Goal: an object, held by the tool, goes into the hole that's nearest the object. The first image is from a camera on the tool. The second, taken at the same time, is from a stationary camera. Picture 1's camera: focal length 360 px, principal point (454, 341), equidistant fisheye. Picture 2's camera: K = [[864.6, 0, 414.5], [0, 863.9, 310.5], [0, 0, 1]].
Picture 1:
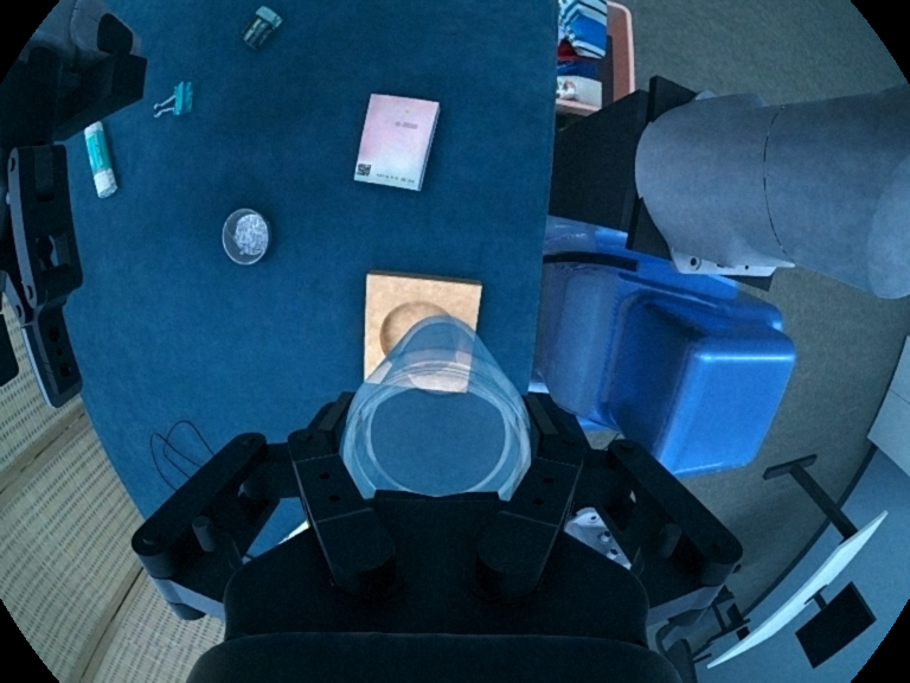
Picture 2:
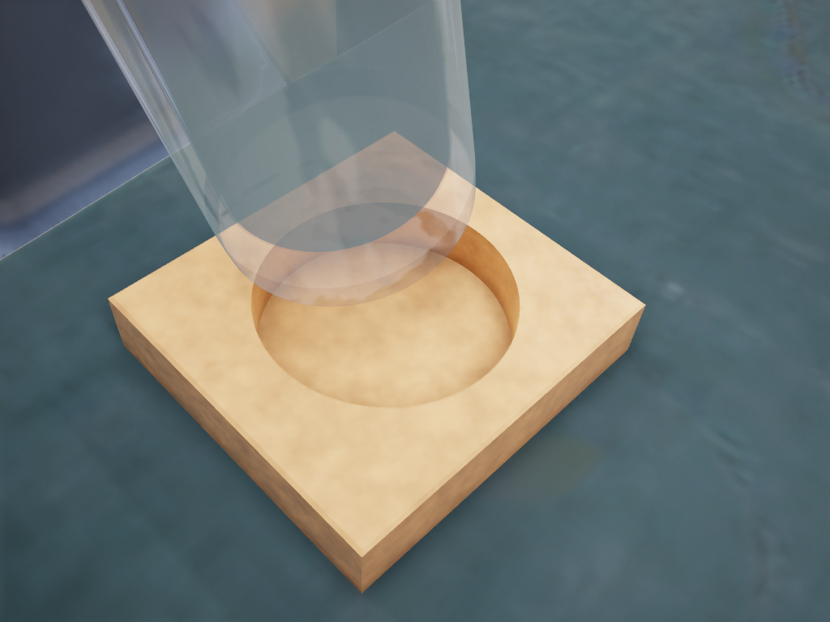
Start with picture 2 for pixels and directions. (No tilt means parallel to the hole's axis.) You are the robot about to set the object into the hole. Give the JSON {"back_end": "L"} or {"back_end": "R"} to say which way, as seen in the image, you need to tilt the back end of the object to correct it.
{"back_end": "R"}
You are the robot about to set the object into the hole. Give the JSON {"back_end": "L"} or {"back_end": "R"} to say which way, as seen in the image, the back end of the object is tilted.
{"back_end": "L"}
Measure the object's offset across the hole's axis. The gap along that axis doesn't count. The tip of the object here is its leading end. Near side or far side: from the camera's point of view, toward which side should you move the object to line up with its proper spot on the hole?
Near side
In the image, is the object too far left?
Yes
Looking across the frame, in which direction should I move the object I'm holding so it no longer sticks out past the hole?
To the right.
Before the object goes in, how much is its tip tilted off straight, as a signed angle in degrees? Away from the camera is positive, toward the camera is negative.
+10°
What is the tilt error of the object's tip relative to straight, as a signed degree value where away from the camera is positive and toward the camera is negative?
+10°
